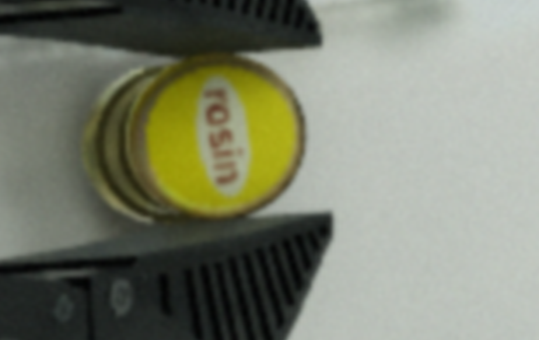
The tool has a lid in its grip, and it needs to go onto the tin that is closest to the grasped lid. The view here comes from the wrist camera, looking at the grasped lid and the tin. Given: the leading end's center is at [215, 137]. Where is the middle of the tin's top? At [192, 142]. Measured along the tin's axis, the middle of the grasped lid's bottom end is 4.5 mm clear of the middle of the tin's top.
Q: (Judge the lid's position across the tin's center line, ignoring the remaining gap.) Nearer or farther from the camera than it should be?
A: farther

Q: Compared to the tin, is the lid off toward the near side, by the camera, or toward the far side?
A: Toward the far side, 2.3 mm.

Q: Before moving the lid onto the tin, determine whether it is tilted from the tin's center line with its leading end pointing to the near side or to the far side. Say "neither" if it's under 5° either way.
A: far side

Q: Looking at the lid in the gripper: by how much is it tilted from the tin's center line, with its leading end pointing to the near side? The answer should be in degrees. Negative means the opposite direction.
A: -16
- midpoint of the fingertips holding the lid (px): [254, 134]
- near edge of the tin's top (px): [117, 147]
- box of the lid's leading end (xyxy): [125, 56, 298, 219]
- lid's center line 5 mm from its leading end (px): [219, 136]
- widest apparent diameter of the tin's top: 146 px
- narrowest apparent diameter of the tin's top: 142 px
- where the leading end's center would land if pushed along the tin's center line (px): [204, 138]
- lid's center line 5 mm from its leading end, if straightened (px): [227, 136]
